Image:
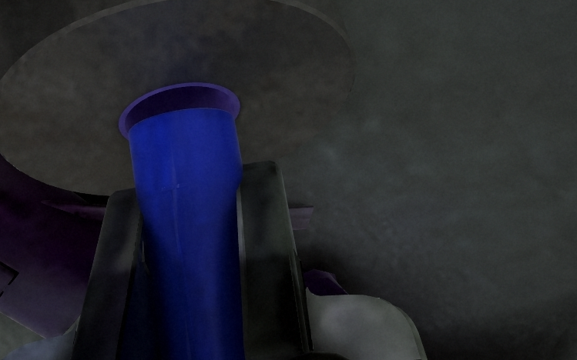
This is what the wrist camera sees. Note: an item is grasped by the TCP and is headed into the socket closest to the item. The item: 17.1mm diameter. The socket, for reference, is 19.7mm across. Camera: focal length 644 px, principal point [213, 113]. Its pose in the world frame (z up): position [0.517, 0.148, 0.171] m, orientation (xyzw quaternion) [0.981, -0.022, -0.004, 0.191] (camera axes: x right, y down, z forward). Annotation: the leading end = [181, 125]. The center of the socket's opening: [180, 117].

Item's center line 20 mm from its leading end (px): [200, 250]
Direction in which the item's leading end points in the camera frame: [-0.16, -0.94, 0.29]
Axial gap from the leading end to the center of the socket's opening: 7 mm
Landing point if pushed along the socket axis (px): [174, 91]
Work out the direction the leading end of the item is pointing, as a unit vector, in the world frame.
[-0.13, 0.77, -0.62]
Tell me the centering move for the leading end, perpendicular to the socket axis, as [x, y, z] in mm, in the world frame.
[0.3, -7.0, -5.4]
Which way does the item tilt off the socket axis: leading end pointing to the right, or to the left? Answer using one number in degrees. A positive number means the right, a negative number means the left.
3
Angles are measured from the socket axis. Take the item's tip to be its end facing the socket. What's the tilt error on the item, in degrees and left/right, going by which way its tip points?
3° right
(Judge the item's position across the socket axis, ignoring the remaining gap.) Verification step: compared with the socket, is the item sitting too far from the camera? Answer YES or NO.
NO
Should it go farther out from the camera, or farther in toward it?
Farther out from the camera, 9 mm.
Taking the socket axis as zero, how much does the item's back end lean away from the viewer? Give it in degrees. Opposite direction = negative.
13
